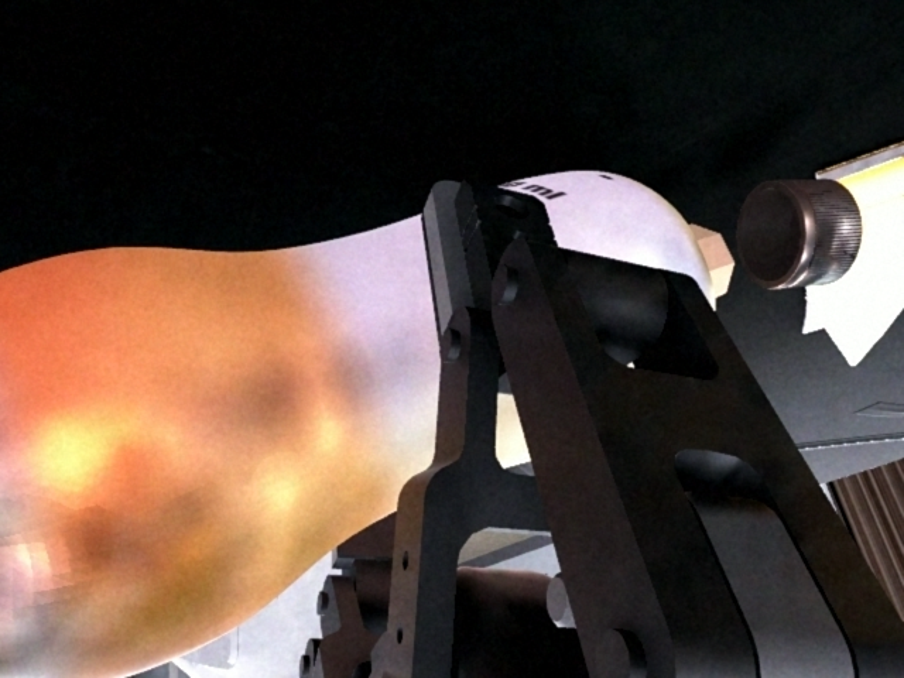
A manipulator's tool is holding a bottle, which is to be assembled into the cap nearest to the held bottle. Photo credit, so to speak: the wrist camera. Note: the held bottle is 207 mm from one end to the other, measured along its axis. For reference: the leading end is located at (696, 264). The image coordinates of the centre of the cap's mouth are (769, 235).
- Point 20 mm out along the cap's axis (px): (706, 237)
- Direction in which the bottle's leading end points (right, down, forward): [0.75, -0.23, 0.62]
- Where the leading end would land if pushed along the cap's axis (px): (728, 262)
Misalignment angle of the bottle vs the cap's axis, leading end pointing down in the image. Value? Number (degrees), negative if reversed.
-8
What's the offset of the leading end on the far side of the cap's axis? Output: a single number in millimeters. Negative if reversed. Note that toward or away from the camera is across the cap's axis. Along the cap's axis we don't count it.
19.6
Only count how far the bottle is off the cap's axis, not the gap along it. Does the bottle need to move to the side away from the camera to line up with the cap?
No
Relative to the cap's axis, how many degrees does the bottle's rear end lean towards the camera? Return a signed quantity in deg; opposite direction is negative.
26
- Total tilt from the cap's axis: 28°
